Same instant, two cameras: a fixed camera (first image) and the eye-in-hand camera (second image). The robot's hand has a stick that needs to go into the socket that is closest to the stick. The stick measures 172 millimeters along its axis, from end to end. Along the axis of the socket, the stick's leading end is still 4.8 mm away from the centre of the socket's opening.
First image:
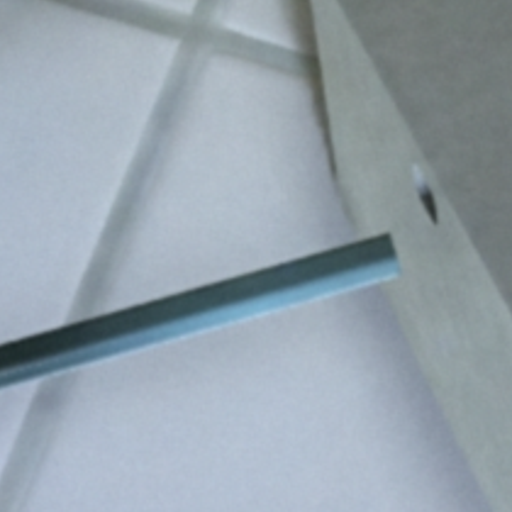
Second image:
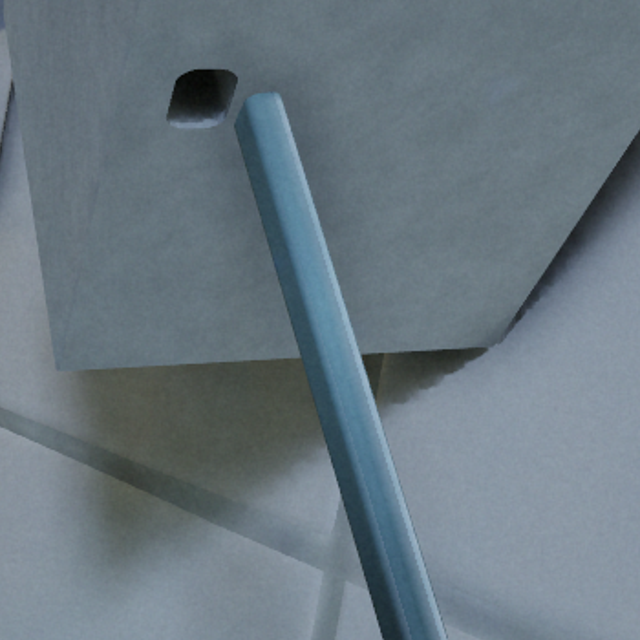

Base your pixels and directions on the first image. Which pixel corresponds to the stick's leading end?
[395, 253]
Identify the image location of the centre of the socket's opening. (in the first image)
[425, 194]
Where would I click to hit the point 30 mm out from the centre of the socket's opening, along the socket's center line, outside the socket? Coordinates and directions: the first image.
[125, 290]
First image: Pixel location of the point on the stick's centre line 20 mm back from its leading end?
[193, 312]
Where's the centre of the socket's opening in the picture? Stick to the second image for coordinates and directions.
[201, 99]
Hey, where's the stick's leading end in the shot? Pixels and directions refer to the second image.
[257, 111]
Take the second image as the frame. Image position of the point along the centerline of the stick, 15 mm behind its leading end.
[319, 317]
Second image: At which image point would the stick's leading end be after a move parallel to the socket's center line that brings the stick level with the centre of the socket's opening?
[243, 56]
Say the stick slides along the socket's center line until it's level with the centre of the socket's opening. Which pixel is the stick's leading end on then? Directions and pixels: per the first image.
[442, 238]
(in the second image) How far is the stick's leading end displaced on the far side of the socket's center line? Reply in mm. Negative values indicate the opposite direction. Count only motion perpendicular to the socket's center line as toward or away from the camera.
-3.3
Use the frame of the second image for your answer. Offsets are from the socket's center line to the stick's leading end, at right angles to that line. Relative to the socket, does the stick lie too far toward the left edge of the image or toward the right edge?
It lies too far toward the right edge.
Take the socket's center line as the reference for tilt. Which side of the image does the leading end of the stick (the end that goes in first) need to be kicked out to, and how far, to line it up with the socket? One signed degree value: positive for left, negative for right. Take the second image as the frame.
-2°
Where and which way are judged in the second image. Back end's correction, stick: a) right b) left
b
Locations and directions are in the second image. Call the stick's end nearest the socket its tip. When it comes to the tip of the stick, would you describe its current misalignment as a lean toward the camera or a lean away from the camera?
Toward
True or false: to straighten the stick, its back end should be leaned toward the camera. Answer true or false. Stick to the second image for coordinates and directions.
true
